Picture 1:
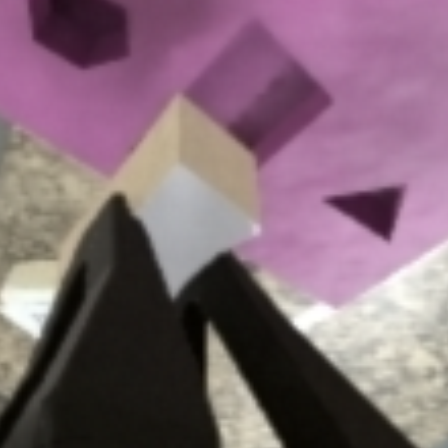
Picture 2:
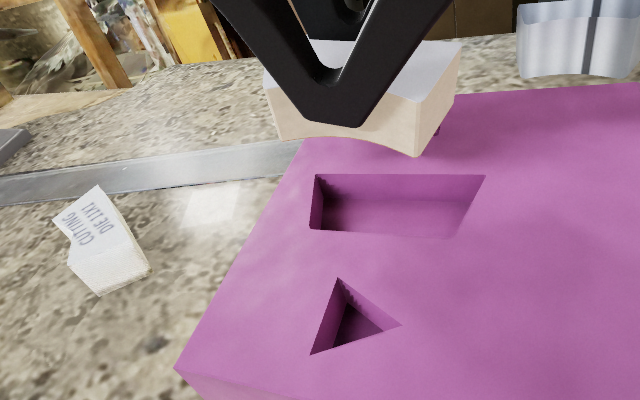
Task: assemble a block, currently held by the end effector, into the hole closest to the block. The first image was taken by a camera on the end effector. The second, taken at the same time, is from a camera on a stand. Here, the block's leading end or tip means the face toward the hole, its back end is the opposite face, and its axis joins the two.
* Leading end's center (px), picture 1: [160, 196]
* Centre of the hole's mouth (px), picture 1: [233, 120]
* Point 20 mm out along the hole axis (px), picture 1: [211, 191]
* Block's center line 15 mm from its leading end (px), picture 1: [159, 254]
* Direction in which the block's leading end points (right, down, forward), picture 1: [0.02, -0.71, 0.70]
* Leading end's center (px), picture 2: [355, 120]
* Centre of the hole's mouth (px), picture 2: [385, 201]
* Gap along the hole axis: 22 mm
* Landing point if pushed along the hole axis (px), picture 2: [370, 183]
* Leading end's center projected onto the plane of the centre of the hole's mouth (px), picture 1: [188, 117]

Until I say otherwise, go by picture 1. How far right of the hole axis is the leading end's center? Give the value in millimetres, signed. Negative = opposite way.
-9

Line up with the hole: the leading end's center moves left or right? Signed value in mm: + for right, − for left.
9

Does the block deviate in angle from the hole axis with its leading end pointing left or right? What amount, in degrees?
Left, 13°

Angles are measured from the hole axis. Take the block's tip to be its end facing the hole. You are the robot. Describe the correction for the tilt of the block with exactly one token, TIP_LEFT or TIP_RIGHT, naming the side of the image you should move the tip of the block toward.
TIP_RIGHT

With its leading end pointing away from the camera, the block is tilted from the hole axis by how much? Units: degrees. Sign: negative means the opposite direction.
7

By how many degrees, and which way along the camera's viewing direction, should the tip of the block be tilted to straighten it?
7° toward the camera

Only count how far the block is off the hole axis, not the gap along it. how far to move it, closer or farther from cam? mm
closer, 3 mm

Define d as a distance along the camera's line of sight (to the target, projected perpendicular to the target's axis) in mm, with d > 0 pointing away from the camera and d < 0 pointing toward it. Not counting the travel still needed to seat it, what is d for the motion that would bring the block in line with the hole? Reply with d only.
-3
